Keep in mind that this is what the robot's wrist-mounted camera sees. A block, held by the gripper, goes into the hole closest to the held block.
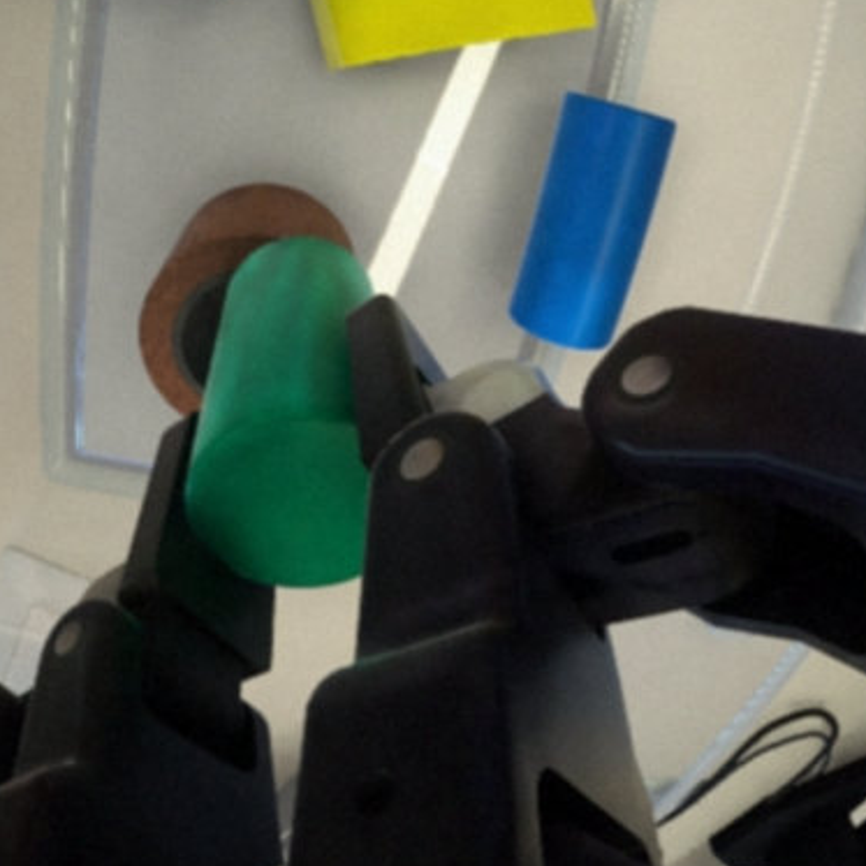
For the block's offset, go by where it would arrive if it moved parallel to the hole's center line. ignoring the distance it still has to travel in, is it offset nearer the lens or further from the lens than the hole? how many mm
nearer the lens, 13.0 mm
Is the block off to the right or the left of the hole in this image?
The right
